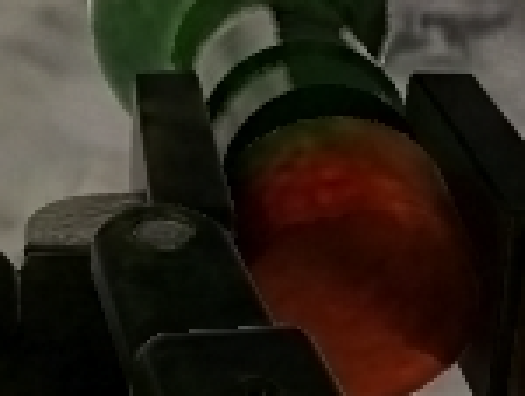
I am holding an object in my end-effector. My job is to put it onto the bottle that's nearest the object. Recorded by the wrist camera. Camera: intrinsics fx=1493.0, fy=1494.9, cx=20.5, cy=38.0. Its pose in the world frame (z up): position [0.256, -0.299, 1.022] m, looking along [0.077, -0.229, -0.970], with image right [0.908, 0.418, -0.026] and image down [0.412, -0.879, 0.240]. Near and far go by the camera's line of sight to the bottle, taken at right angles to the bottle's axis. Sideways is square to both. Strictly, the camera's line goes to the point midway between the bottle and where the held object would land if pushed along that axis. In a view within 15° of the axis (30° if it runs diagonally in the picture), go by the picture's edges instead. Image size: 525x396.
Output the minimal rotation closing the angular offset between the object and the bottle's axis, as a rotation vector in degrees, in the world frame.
[-12, -8, 0]

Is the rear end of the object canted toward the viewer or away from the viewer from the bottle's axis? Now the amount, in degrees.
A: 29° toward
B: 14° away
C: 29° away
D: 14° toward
B

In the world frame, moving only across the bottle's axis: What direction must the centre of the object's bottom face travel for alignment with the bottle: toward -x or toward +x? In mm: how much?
+x, 1 mm

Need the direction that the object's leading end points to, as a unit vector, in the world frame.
[-0.13, 0.21, -0.97]

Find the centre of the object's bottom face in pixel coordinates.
(323, 221)

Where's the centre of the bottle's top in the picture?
(323, 183)

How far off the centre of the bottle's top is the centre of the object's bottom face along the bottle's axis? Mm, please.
9 mm

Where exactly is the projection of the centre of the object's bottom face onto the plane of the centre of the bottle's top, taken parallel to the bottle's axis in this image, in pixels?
(309, 190)

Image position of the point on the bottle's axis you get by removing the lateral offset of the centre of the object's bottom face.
(338, 213)

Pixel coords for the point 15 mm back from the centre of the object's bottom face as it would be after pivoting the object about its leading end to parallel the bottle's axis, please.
(350, 278)
